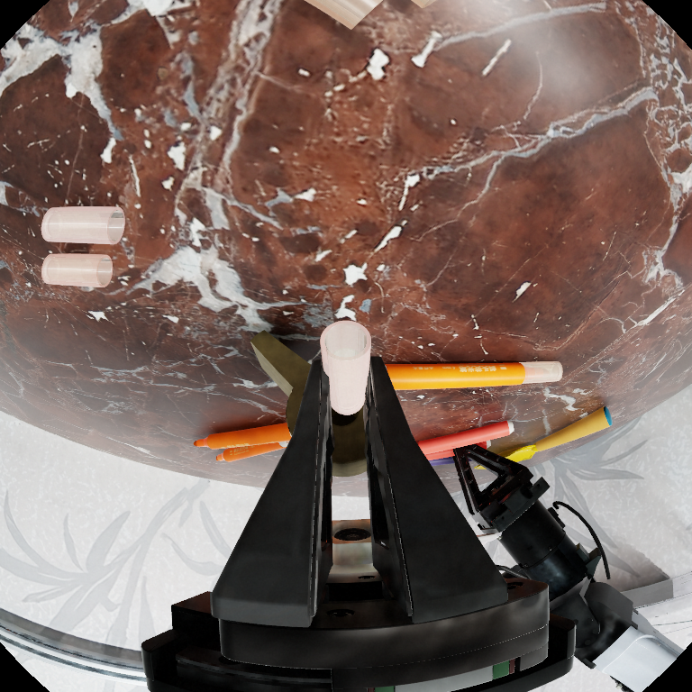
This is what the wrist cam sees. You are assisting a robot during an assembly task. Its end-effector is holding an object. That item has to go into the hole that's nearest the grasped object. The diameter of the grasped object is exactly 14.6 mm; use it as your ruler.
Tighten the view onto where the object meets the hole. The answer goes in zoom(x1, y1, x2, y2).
zoom(280, 300, 430, 450)
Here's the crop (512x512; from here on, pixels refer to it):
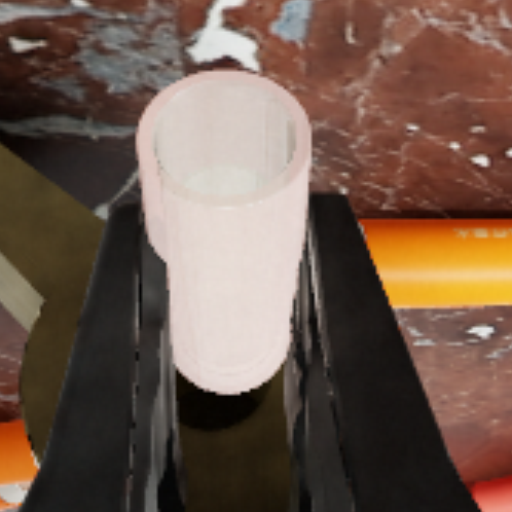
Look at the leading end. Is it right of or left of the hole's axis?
right
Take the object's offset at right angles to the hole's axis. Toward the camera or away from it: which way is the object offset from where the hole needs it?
Toward
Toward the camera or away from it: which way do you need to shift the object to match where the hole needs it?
Away
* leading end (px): [228, 334]
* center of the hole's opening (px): [209, 371]
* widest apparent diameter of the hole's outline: 126 px
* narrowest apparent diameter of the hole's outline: 113 px
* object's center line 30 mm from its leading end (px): [224, 175]
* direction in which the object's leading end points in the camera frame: [0.01, 0.59, 0.81]
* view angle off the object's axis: 27°
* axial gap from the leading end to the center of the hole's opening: 13.3 mm
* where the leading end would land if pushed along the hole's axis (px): [230, 383]
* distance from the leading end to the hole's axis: 2.9 mm
